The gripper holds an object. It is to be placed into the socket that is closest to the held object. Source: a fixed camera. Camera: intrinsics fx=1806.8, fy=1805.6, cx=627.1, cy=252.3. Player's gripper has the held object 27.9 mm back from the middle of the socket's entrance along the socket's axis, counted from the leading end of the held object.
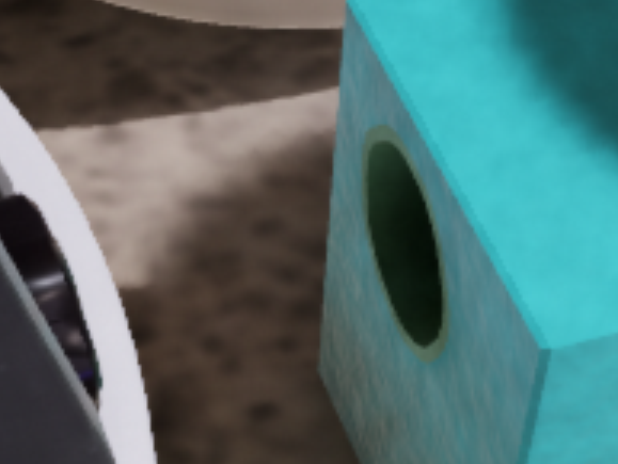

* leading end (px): [76, 304]
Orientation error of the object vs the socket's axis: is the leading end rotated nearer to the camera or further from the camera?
nearer
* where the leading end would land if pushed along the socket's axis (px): [454, 221]
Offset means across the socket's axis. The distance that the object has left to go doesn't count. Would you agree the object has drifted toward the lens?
Yes
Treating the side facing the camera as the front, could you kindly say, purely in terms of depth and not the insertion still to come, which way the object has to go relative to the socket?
Toward the back
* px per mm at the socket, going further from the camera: 3.7
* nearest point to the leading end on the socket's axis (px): [54, 320]
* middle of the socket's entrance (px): [402, 243]
